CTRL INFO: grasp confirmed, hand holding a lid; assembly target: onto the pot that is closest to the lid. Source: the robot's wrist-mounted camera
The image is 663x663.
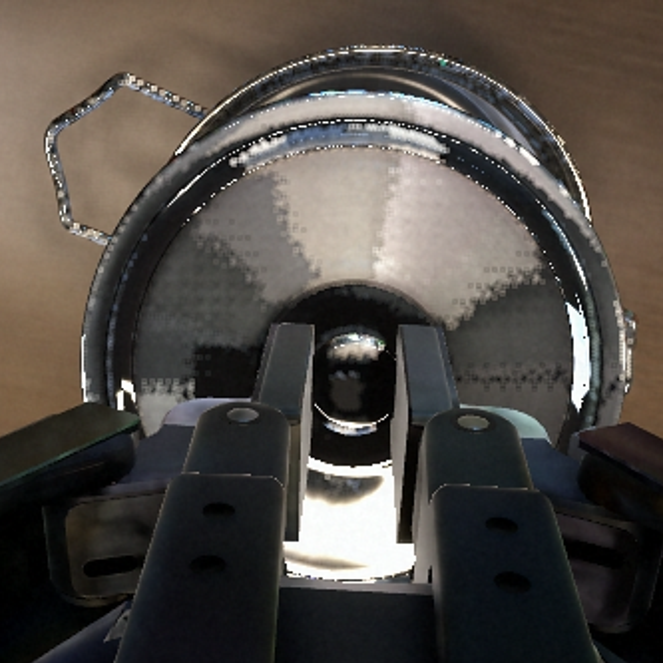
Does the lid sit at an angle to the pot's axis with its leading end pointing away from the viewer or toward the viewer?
Away
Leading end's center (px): (352, 373)
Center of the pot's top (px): (368, 285)
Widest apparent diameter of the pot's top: 460 px
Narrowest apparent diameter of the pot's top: 423 px
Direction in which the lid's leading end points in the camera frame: [0.01, -0.20, 0.98]
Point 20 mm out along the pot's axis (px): (378, 325)
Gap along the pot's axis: 38.3 mm
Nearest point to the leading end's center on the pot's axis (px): (390, 368)
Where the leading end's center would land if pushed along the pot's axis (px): (336, 289)
